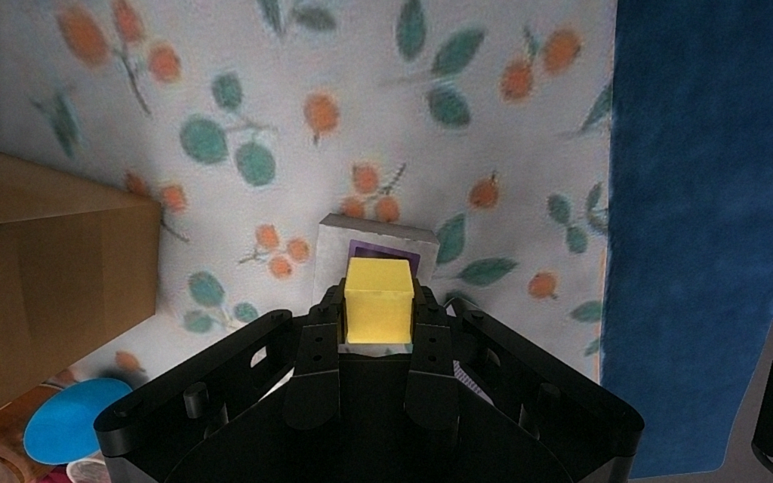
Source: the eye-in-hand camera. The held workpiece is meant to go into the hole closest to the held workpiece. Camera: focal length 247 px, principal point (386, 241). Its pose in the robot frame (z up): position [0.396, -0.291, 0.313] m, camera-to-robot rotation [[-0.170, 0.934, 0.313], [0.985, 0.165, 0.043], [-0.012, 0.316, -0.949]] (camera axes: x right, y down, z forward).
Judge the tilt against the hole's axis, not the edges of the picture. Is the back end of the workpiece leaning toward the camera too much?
No
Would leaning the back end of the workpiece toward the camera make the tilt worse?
No
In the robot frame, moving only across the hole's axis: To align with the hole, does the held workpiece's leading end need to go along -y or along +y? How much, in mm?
0 mm
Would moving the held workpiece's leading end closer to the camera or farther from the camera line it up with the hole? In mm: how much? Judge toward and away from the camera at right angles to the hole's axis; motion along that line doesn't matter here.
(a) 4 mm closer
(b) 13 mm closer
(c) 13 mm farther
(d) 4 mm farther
d
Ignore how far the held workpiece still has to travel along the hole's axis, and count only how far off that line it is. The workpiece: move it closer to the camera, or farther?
Farther
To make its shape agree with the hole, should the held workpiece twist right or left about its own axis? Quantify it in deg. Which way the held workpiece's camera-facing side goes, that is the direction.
right, 10 degrees
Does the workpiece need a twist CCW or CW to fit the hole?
It needs a 10° twist CW.
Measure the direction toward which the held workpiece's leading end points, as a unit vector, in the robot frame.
[-0.10, -0.04, -0.99]
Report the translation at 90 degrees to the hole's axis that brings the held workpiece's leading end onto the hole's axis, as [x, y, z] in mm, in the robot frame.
[3.8, 0.3, 0.0]
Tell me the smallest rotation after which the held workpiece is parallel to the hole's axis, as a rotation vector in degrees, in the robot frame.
[2, -6, 0]
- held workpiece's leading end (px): (380, 282)
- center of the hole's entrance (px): (380, 278)
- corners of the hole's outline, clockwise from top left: (355, 246), (414, 256), (402, 308), (348, 300)
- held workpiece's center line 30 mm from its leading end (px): (379, 314)
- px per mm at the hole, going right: 1.4
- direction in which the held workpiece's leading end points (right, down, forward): [-0.01, -0.42, 0.91]
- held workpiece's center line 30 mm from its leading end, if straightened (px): (378, 309)
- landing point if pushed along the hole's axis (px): (380, 274)
